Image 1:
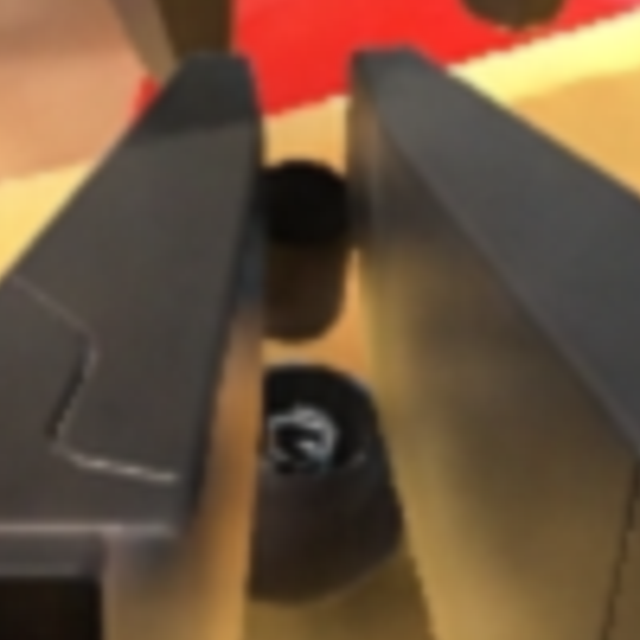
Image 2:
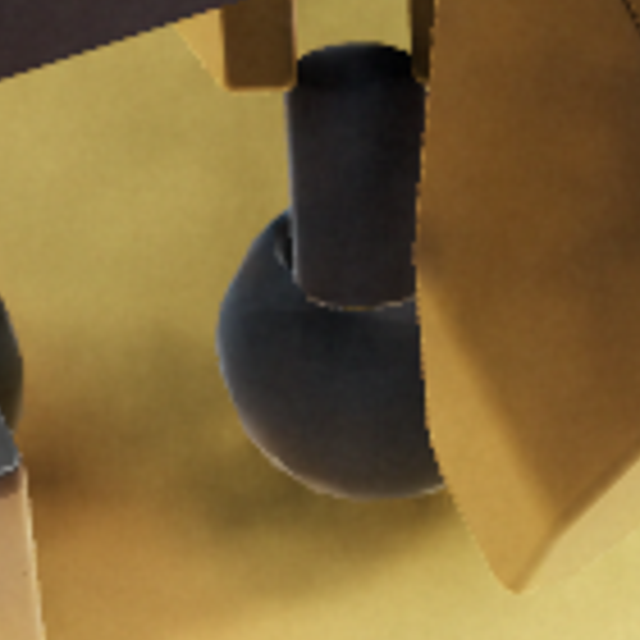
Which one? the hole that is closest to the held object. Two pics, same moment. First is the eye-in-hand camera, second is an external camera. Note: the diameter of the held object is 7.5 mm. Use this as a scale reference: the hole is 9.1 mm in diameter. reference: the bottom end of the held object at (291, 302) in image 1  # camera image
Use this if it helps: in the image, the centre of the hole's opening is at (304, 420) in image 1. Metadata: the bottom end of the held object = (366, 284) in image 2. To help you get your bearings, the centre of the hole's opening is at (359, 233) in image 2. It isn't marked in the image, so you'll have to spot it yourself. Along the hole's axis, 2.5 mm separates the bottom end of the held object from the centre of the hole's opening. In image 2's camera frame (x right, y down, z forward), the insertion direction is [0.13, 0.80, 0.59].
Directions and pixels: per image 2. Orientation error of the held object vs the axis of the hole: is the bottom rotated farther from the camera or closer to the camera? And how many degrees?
11° closer
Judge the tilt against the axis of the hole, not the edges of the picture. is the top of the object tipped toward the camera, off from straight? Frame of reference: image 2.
no
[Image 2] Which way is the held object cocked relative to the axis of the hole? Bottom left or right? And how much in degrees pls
6° left
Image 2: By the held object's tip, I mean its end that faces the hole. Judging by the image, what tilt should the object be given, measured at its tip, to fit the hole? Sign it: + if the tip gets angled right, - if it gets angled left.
6°
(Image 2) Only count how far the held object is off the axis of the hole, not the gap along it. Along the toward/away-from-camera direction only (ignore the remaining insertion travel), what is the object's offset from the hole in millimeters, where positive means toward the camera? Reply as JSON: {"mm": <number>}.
{"mm": 9.0}
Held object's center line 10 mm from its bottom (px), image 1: (297, 223)
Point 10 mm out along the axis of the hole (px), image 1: (323, 322)
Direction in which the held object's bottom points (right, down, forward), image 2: [0.05, 0.91, 0.42]
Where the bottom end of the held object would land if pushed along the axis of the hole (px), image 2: (372, 321)
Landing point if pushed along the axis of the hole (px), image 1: (287, 325)
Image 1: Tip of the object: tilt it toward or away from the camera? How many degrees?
Toward, 13°
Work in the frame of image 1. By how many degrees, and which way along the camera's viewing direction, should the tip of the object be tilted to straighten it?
13° toward the camera
